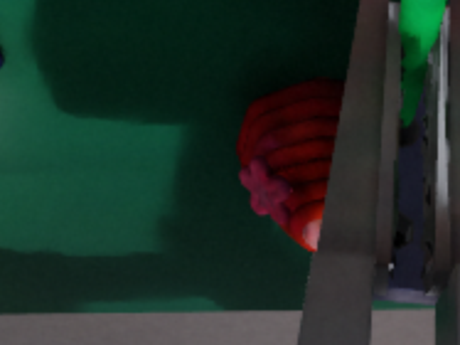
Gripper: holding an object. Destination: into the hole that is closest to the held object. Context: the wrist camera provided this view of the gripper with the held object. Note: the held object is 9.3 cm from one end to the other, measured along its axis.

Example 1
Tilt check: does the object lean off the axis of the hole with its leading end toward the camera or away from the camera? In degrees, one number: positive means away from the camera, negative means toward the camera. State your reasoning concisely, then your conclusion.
Leading end at (398, 116)
50 mm back along its center line: (414, 27)
If it were straight, that would be at (418, 17)
The difference has a component of 10.6 px toward the camera
At about 5.94 px/mm, that's 10.6 / 5.94 = 1.8 mm
Its back end leans asin(1.8 / 50) = 2° that way, so its leading end points away from the camera
=> +2
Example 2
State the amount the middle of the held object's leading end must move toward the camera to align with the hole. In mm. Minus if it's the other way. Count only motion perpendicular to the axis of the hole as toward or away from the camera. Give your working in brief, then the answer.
Leading end at (398, 116), hole at (402, 130)
Gap along the axis ≈ 29.3 mm
Pushed straight in, it lands at (391, 151)
Its miss has a component of 23.1 px toward the camera
Scale that way ≈ 3.97 px/mm
Offset = 23.1 / 3.97 = 5.8 mm
=> -5.8
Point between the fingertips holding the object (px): (415, 24)
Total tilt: 2°
